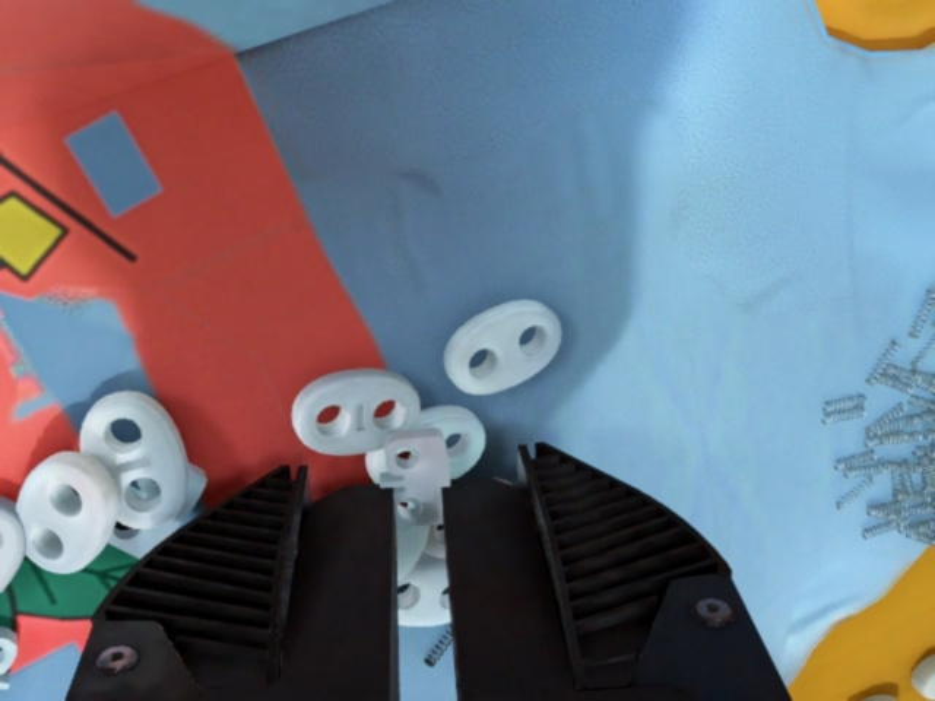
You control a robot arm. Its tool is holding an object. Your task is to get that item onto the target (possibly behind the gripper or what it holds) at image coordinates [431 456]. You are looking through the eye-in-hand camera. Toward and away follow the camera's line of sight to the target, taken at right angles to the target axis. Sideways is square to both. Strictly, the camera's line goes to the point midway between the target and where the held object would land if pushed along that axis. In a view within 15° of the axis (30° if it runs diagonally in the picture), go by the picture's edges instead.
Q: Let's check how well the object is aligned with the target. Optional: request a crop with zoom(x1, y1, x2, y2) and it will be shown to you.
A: zoom(280, 340, 580, 640)
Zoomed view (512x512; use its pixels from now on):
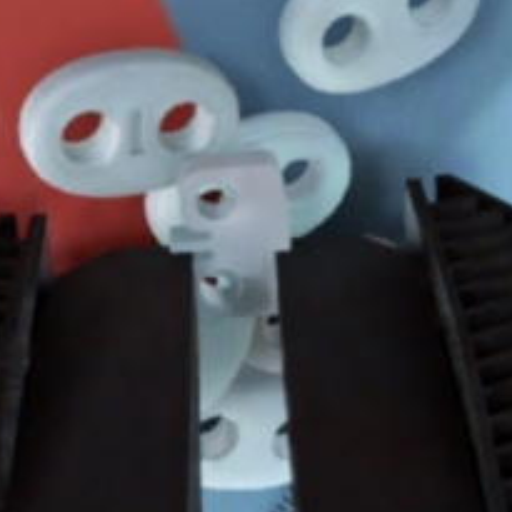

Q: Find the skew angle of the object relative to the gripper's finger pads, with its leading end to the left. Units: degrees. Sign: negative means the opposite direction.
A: 0

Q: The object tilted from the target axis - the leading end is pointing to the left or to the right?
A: right

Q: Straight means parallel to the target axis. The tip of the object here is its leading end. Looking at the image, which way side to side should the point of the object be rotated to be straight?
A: Left
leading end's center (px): (229, 227)
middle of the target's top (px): (257, 198)
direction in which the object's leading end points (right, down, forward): [-0.07, -0.42, 0.91]
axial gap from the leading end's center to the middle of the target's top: 4.5 mm
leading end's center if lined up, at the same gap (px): (272, 217)
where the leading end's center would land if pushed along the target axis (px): (214, 207)
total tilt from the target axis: 18 degrees
